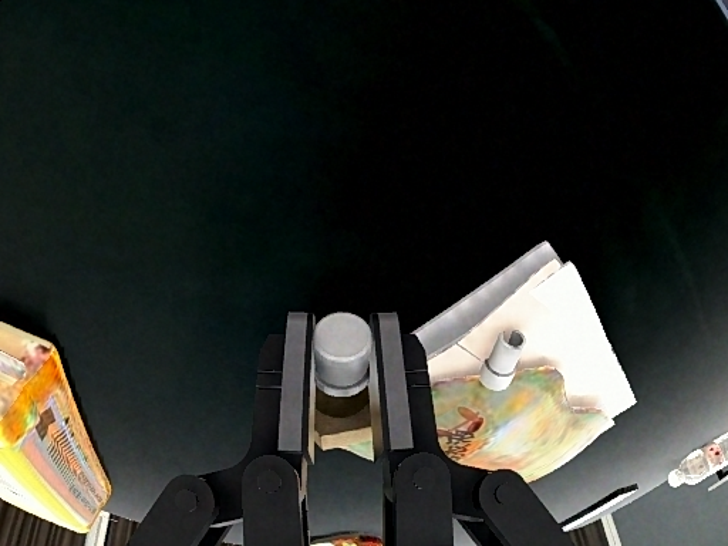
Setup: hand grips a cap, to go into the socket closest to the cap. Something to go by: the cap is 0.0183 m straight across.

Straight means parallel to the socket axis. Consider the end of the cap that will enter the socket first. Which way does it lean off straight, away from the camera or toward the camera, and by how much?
Toward the camera, 5.7°
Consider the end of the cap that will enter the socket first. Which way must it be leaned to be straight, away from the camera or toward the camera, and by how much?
Away from the camera, 5.7°
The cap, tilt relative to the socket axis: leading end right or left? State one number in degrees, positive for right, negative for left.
0.8
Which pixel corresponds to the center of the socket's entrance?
[339, 385]
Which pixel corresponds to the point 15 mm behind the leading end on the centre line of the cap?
[342, 343]
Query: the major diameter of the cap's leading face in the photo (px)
63 px
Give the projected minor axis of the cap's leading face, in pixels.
55 px
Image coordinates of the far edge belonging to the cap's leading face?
[342, 342]
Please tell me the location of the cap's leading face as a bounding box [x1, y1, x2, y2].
[310, 342, 372, 397]
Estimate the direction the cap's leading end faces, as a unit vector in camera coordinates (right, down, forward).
[-0.07, 0.67, 0.74]
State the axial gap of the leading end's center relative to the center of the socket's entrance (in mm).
14.2 mm
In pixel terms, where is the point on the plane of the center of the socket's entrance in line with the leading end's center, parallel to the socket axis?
[340, 384]
